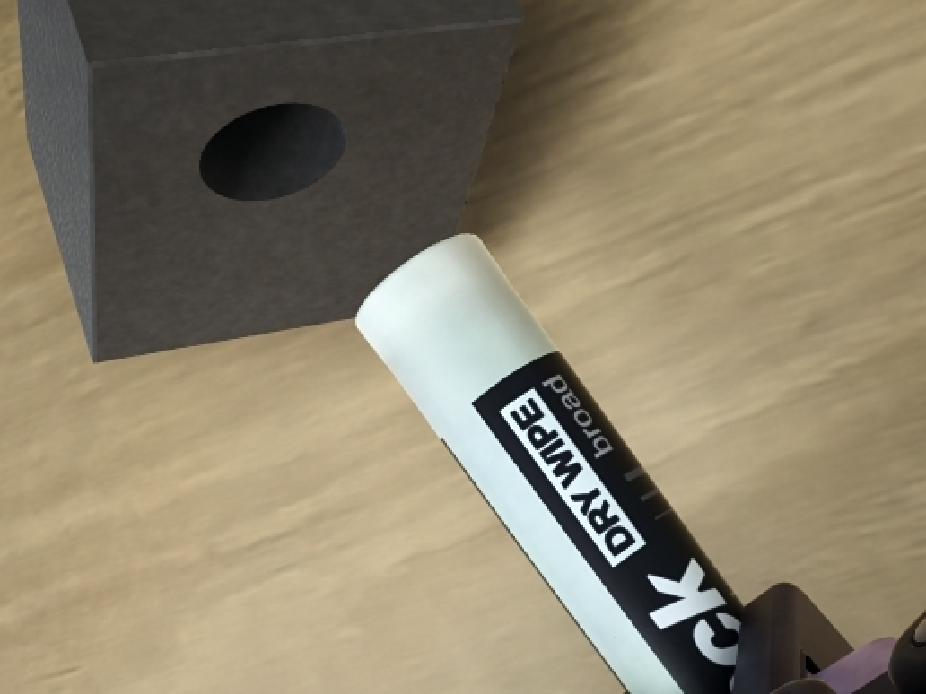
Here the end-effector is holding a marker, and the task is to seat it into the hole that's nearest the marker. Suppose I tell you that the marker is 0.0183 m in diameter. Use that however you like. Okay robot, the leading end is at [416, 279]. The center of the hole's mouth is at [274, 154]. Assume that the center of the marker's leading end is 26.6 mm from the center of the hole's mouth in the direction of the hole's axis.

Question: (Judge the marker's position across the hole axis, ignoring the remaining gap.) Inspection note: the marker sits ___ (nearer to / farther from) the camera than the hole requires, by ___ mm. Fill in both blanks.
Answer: Nearer to, 3.7 mm

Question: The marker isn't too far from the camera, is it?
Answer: No, it isn't.

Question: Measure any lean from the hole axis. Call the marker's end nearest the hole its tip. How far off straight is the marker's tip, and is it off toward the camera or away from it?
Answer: 13.3°, toward the camera

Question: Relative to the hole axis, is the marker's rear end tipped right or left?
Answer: right

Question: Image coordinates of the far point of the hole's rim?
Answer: [291, 194]

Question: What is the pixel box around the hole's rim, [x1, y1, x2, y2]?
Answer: [199, 103, 346, 201]

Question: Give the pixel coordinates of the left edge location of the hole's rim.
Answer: [202, 179]

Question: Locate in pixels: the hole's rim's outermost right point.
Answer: [345, 129]

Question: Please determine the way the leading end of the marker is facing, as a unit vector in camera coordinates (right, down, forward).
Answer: [-0.59, -0.80, 0.10]

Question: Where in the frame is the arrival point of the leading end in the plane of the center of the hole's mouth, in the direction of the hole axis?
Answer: [350, 108]
